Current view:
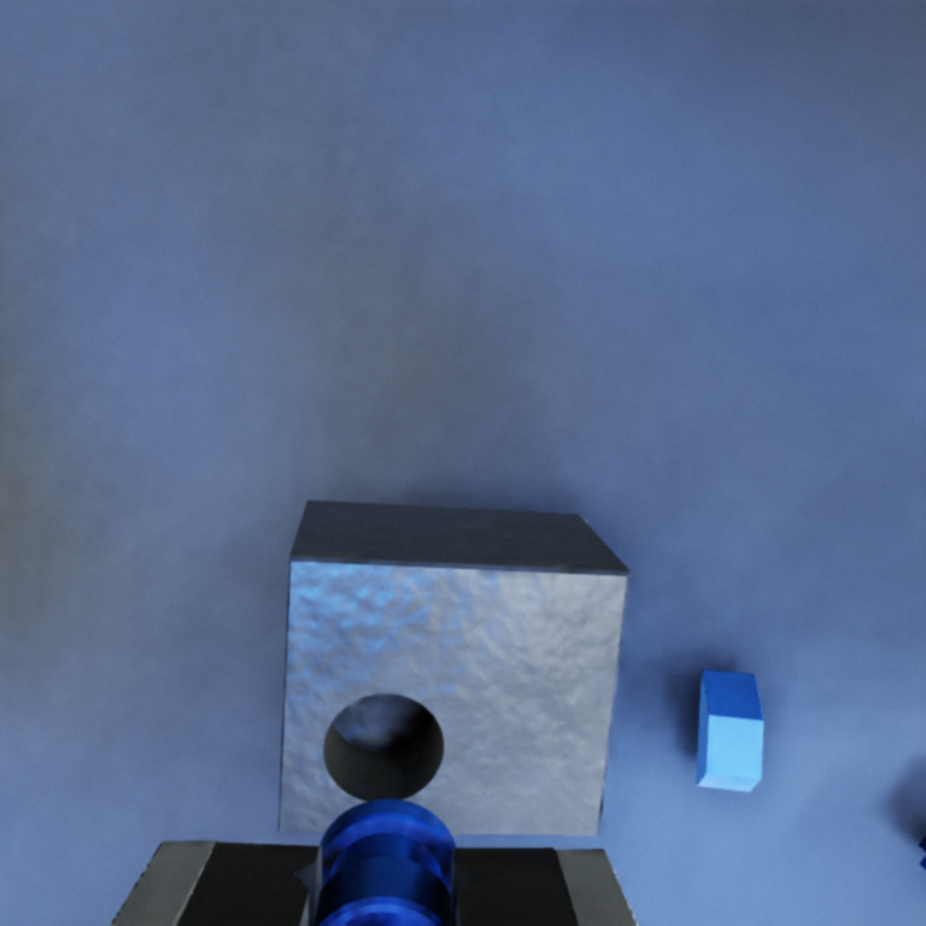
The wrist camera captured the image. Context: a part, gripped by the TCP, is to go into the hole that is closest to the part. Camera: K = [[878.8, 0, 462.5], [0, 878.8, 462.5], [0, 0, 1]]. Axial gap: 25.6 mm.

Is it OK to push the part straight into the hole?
No. Swing the part's tail end 3° to the right, pivoting on its leading end. Shift the part 0.16 cm further from the camera. Then guide it straight in.
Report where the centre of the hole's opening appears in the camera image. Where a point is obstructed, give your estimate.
(384, 749)
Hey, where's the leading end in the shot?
(387, 859)
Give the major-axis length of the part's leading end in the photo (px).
141 px
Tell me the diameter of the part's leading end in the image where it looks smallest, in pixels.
124 px
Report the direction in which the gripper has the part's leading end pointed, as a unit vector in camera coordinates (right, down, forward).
[-0.04, -0.18, 0.98]
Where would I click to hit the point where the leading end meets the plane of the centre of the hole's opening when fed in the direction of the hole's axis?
(385, 738)
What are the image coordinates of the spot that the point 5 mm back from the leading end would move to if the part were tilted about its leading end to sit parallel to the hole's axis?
(388, 890)
